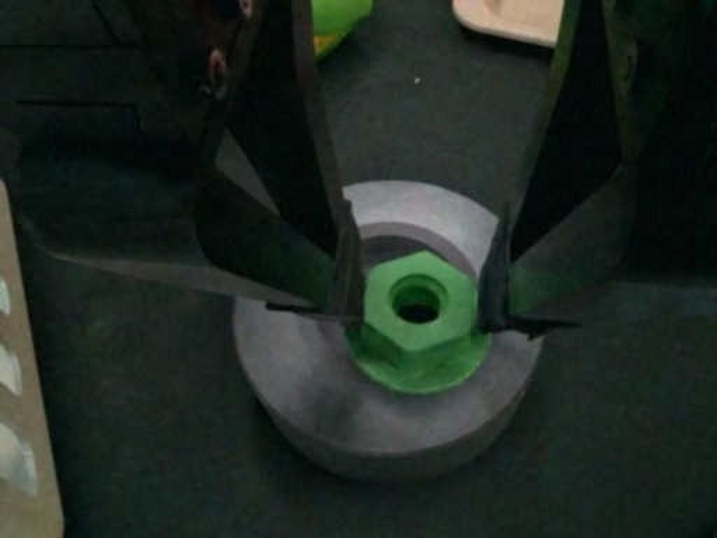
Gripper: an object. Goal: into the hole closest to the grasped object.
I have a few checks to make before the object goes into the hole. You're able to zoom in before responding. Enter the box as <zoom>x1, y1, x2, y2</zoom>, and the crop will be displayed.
<zoom>220, 150, 580, 510</zoom>
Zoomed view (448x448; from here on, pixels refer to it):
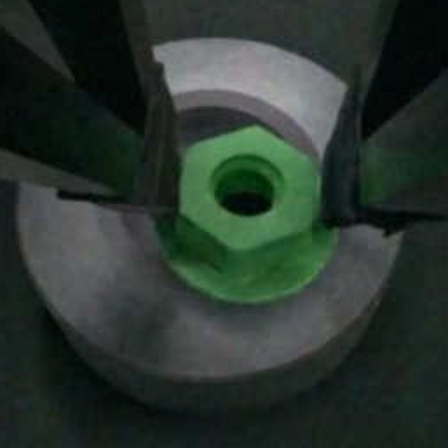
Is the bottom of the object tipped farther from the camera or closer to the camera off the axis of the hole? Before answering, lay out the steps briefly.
If it were straight, the object would be seen about 27° from end-on
It's seen about 31° from end-on
Its back end leans 31 - 27 = 4° farther from the camera, so its bottom points closer to the camera
Answer: Closer
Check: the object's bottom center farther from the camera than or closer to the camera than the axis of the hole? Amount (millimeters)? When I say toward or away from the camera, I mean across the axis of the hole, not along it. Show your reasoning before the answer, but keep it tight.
Bottom at [245, 220], hole at [207, 182]
Gap along the axis ≈ 2.0 mm
Pushed straight in, it lands at [244, 225]
Its miss has a component of 43.0 px closer to the camera
Scale that way ≈ 4.49 px/mm
Offset = 43.0 / 4.49 = 9.6 mm
Answer: 9.6 mm closer
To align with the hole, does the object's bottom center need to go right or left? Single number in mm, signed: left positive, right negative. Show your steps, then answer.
Bottom at [245, 220], hole at [207, 182]
Gap along the axis ≈ 2.0 mm
Pushed straight in, it lands at [244, 225]
Its miss has a component of 36.7 px right
Scale that way ≈ 5.08 px/mm
Offset = 36.7 / 5.08 = 7.2 mm
Answer: +7.2
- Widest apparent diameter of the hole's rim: 189 px
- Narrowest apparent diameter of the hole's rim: 164 px
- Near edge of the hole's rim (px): [207, 270]
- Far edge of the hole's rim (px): [207, 106]
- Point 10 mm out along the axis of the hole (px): [206, 156]
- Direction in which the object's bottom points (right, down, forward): [0.06, 0.60, 0.80]
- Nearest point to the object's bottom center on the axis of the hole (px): [207, 177]
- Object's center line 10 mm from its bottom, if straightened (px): [246, 195]
